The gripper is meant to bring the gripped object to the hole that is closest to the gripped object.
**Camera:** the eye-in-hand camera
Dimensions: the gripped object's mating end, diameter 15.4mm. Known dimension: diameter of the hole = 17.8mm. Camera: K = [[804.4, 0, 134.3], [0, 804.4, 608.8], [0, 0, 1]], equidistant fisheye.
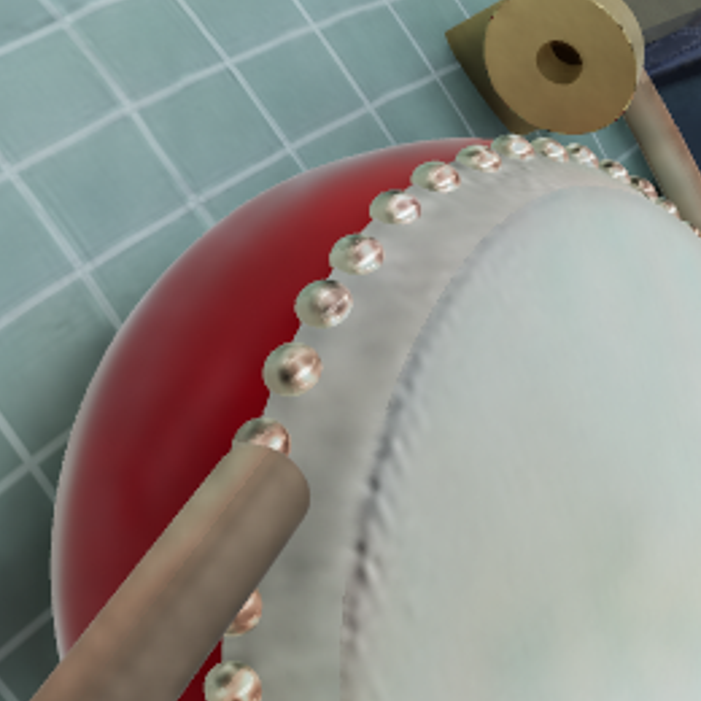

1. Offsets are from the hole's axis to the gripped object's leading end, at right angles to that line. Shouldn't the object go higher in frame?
Yes
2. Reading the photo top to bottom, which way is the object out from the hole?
Toward the bottom
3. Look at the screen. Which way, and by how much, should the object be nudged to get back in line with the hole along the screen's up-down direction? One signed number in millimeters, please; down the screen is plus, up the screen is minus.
-4.5 mm
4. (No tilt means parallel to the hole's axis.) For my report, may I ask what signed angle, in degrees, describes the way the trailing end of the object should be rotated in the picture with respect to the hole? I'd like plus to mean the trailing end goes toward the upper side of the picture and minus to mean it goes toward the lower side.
+3°
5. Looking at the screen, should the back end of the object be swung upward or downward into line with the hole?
upward
